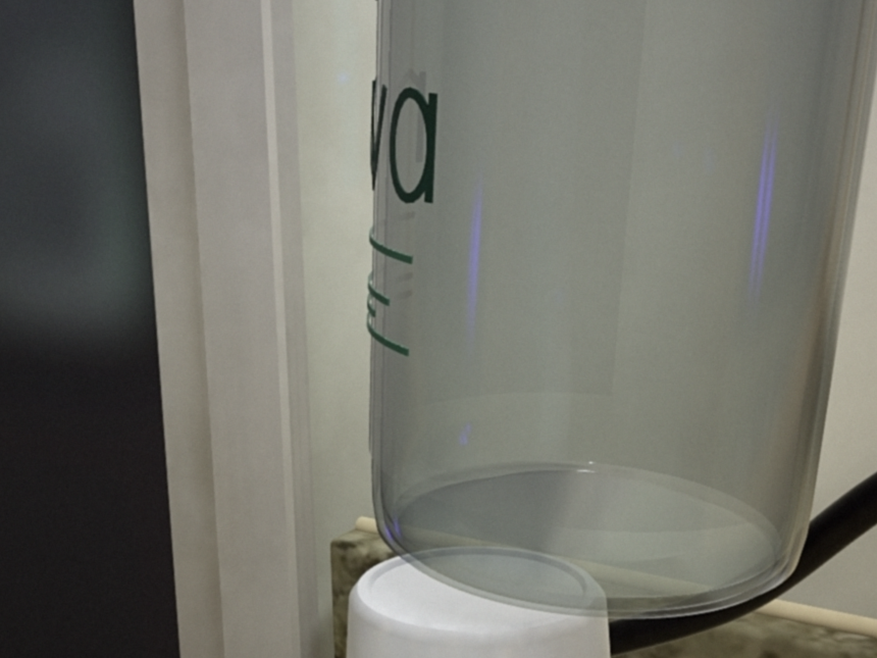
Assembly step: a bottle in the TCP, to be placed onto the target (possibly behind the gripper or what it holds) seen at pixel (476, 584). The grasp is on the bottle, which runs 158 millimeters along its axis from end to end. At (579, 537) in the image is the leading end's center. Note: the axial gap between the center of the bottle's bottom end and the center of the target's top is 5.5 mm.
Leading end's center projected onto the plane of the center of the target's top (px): (579, 576)

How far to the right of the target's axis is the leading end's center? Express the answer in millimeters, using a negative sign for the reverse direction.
13.6

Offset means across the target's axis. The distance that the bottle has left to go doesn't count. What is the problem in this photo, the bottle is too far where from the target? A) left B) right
B

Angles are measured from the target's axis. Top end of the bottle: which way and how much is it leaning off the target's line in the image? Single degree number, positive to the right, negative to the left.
3.7°

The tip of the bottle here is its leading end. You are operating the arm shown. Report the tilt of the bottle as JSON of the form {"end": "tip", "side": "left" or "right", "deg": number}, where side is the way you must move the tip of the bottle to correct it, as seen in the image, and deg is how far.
{"end": "tip", "side": "right", "deg": 3.7}
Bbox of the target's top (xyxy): [352, 543, 603, 633]
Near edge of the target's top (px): (471, 633)

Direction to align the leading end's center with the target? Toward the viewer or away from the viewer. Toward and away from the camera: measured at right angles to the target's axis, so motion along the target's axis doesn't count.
Toward

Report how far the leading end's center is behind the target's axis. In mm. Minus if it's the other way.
3.9
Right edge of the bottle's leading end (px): (794, 552)
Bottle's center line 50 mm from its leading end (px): (611, 158)
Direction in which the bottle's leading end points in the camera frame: [0.00, 0.95, 0.32]

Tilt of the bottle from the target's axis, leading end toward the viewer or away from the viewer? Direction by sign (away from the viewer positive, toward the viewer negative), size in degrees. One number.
2.2
